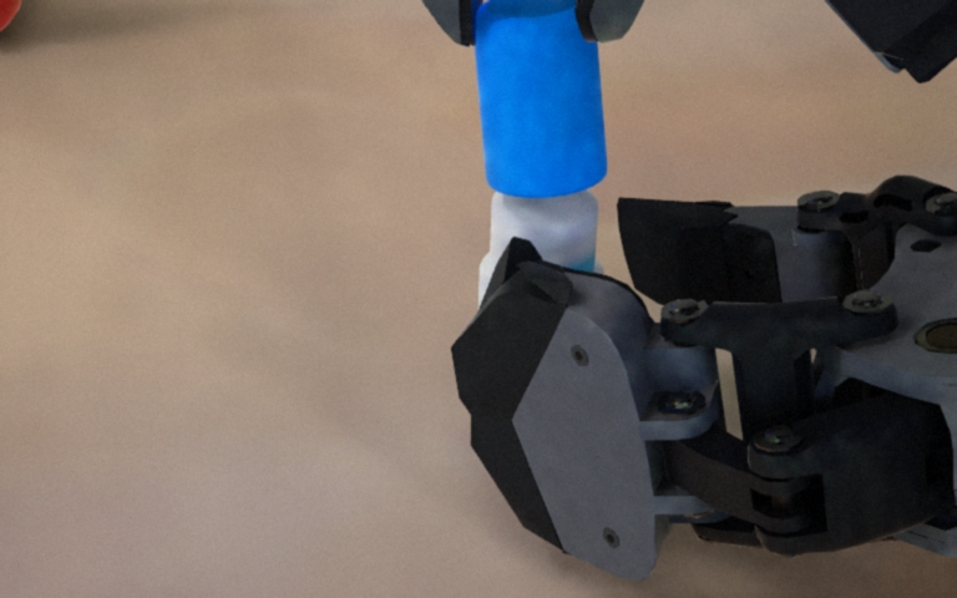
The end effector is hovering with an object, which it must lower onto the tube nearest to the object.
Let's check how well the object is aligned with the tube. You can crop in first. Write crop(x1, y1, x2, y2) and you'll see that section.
crop(380, 0, 720, 340)
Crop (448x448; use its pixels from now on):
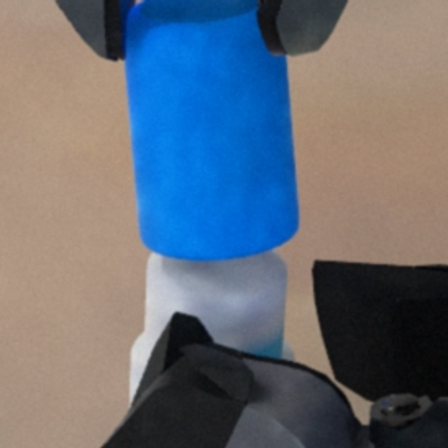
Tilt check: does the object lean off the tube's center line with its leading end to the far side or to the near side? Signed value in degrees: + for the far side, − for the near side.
-9
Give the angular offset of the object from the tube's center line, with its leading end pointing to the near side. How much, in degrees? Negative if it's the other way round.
9
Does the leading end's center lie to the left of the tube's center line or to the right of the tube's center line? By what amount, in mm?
0 mm
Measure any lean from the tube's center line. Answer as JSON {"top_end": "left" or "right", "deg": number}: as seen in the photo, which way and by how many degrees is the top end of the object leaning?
{"top_end": "left", "deg": 7}
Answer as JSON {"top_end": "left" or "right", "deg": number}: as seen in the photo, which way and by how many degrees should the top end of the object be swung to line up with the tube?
{"top_end": "right", "deg": 7}
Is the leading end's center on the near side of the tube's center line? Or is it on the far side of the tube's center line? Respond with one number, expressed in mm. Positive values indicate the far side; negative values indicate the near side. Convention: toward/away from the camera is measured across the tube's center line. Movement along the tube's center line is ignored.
0
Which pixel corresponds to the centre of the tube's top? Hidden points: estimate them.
(217, 262)
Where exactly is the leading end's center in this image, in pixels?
(219, 230)
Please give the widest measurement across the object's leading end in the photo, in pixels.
161 px
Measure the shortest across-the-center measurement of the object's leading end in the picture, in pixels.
59 px
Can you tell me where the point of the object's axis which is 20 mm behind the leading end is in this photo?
(209, 106)
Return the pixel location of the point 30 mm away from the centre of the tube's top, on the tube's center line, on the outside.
(226, 90)
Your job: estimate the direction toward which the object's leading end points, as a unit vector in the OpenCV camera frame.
[0.09, 0.90, 0.42]
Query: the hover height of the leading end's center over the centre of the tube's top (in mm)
6 mm
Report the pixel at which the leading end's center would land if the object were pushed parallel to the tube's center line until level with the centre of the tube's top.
(218, 263)
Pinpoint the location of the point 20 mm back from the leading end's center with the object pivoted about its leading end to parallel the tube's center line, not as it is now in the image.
(225, 115)
